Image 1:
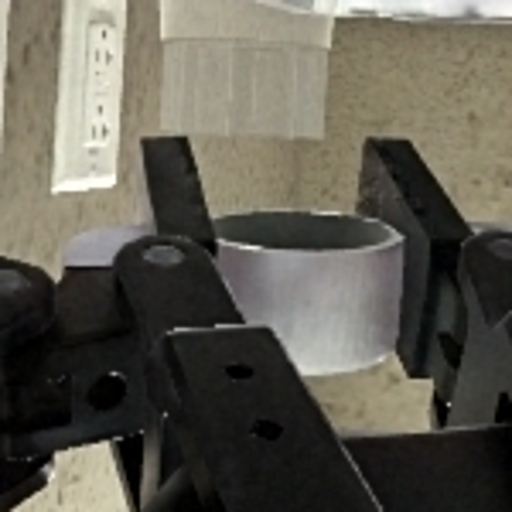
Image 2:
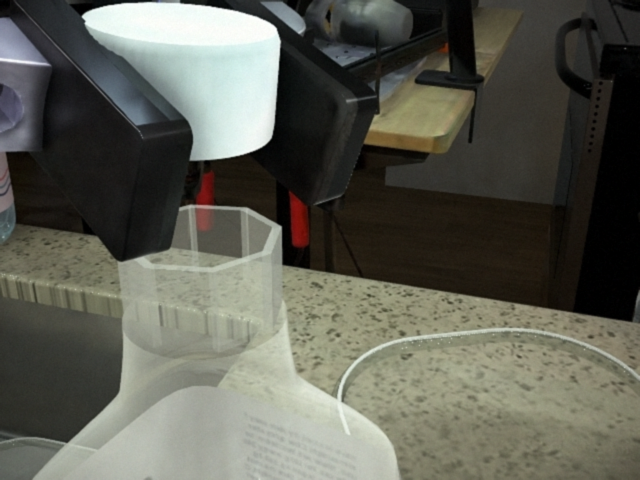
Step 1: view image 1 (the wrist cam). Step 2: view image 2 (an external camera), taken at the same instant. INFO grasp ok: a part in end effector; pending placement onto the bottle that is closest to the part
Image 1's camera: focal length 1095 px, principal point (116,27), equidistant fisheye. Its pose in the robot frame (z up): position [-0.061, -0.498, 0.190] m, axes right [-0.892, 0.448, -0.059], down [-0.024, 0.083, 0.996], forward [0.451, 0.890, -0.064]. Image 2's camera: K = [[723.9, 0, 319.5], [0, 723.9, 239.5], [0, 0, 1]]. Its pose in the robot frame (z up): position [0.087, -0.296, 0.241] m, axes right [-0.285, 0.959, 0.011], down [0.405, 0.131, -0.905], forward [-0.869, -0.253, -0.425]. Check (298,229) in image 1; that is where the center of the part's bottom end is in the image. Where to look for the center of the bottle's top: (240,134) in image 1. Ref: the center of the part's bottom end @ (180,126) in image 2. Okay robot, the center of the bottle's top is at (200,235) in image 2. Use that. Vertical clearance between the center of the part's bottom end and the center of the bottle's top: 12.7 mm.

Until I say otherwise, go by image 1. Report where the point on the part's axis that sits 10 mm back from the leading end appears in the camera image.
(294,298)
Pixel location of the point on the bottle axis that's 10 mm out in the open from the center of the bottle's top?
(236,199)
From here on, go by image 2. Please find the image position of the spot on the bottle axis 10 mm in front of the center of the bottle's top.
(196,173)
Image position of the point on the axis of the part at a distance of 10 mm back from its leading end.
(181,65)
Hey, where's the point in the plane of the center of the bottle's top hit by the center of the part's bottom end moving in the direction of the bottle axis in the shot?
(185,198)
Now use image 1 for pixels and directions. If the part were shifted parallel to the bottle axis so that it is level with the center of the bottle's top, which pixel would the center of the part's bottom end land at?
(303,140)
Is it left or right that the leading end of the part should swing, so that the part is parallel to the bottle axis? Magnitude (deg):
1 degree right
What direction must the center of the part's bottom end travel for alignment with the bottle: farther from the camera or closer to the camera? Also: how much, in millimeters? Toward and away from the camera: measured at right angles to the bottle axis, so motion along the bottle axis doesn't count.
12.4 mm farther
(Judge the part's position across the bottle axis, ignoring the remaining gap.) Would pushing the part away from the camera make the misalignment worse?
No
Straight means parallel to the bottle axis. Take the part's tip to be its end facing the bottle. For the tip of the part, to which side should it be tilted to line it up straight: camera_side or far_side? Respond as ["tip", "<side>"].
["tip", "far_side"]
